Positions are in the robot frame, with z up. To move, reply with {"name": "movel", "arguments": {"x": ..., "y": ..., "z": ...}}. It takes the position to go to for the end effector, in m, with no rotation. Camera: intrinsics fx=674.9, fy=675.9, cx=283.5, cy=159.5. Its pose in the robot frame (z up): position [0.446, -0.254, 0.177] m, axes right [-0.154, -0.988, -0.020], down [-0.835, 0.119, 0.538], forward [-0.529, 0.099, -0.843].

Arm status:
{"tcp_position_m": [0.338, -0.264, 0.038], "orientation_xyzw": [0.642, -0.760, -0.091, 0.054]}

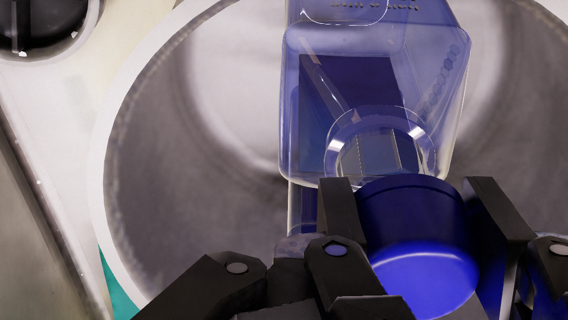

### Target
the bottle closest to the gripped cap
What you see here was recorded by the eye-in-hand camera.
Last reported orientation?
[0.642, -0.760, -0.091, 0.054]
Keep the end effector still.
{"name": "movel", "arguments": {"x": 0.338, "y": -0.264, "z": 0.038}}
